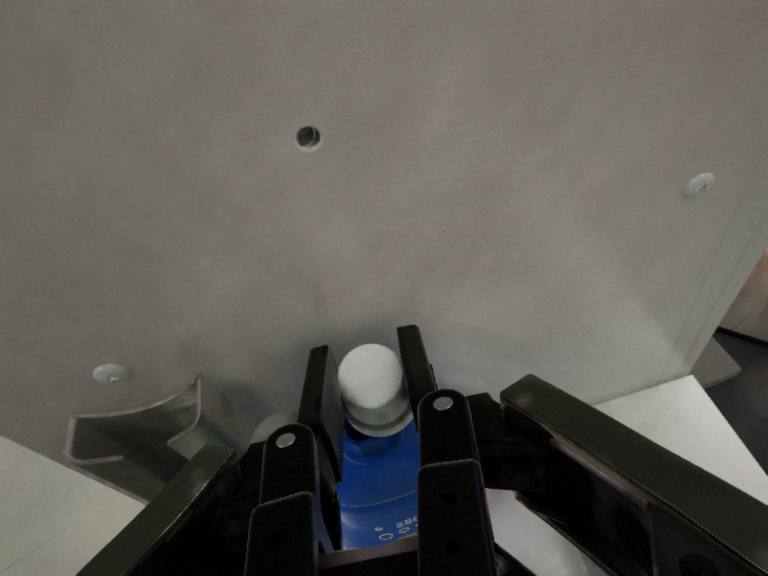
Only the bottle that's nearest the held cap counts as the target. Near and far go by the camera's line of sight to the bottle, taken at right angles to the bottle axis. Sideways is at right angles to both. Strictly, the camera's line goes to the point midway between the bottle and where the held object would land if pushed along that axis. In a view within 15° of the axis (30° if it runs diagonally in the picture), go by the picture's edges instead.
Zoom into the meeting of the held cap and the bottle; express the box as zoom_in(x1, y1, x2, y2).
zoom_in(280, 280, 490, 490)
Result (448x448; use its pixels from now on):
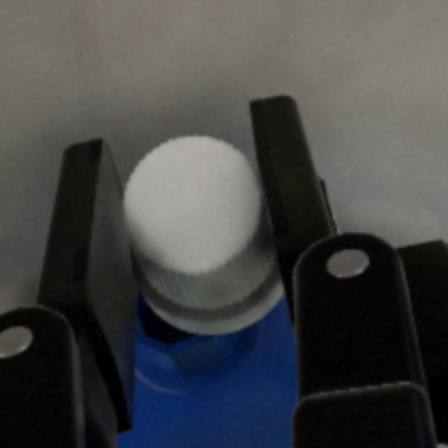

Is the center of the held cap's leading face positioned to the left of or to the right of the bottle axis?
Right

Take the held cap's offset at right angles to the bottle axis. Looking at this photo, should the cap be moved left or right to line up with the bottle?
It should be moved left.

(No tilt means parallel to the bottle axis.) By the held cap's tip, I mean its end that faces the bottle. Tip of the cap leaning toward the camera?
No

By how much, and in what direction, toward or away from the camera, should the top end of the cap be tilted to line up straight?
9° away from the camera
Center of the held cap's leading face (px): (212, 251)
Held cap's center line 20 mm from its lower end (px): (192, 208)
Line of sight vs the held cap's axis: 19 degrees
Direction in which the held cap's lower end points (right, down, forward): [0.13, 0.48, 0.87]
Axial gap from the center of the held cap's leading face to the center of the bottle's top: 11 mm
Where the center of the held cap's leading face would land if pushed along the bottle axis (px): (226, 281)
